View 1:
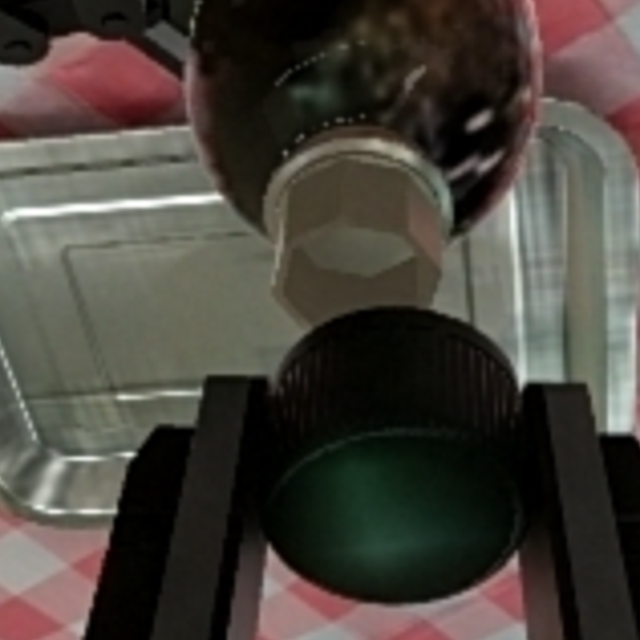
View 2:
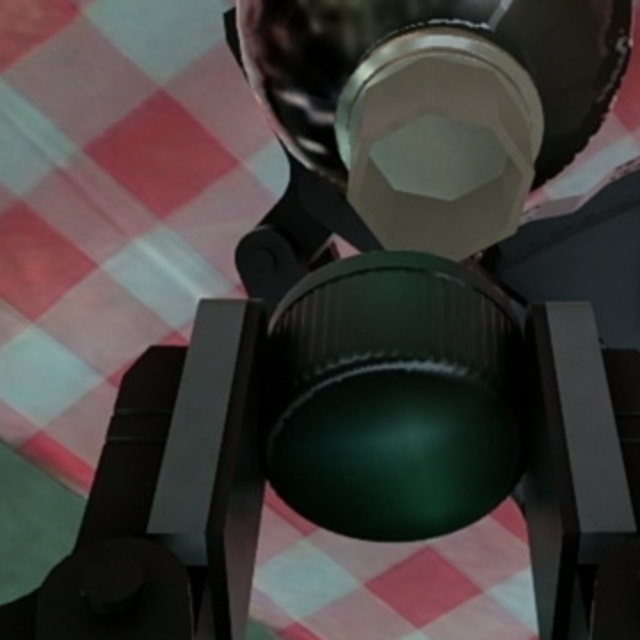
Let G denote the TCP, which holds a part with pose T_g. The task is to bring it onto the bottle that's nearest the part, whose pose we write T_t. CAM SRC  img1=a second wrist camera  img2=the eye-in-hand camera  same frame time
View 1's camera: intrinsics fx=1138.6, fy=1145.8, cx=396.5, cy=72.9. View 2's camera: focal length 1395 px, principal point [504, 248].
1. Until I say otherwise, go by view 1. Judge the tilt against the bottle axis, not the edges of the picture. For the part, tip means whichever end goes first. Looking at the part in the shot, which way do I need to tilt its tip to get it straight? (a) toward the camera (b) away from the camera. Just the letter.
a

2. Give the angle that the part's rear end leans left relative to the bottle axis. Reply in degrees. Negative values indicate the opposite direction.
1

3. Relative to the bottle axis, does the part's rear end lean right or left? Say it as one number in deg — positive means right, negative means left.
-1

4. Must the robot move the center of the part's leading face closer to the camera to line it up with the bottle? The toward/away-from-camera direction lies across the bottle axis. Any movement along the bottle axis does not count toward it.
no

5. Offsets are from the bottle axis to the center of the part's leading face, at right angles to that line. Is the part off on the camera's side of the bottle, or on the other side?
the camera's side
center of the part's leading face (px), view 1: [396, 401]
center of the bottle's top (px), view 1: [356, 284]
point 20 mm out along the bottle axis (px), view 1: [353, 394]
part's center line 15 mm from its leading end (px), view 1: [395, 505]
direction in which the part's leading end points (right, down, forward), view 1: [0.00, -0.49, 0.87]
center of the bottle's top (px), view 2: [440, 186]
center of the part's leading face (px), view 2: [395, 349]
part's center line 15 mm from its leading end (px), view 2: [394, 442]
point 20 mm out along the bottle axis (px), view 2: [442, 275]
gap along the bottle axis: 26.5 mm
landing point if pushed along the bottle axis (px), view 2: [399, 224]
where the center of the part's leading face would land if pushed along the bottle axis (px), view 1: [394, 252]

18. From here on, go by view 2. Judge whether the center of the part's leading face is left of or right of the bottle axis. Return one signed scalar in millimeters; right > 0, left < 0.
-5.4

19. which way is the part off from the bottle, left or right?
left
